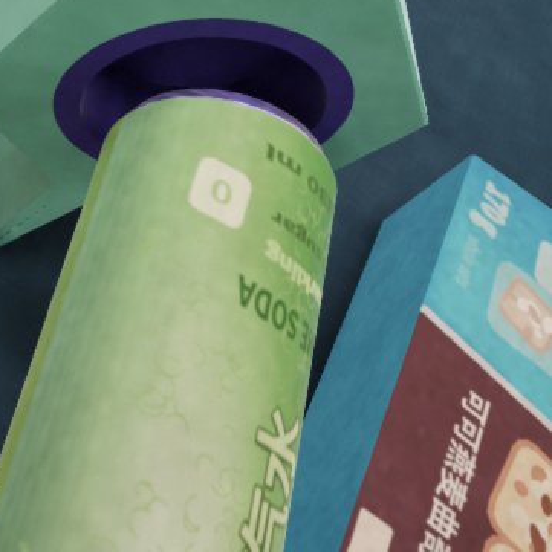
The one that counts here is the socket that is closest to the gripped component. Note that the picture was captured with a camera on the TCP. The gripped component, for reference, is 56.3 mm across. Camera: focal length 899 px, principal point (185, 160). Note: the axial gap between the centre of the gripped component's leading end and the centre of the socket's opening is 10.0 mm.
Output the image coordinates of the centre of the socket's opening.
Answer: (203, 110)
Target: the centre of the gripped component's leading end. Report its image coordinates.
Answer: (223, 152)
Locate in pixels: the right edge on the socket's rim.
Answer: (326, 103)
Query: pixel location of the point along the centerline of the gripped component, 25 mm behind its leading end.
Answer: (202, 241)
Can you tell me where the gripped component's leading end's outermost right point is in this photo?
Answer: (327, 167)
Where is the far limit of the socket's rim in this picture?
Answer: (207, 168)
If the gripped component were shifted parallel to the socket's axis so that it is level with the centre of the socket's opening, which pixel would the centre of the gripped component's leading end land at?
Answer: (221, 117)
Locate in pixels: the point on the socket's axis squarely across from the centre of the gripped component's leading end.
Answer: (205, 146)
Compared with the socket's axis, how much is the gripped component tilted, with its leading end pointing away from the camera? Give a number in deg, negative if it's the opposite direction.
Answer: 6
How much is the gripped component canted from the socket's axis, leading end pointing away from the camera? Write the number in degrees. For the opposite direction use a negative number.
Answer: 6
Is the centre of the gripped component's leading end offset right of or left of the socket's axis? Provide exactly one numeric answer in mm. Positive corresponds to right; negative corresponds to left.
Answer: 4.4
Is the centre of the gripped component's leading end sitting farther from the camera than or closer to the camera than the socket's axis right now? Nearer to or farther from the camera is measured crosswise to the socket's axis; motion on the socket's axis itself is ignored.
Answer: farther
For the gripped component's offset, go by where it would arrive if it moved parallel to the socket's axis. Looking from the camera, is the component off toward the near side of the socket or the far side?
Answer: Far side
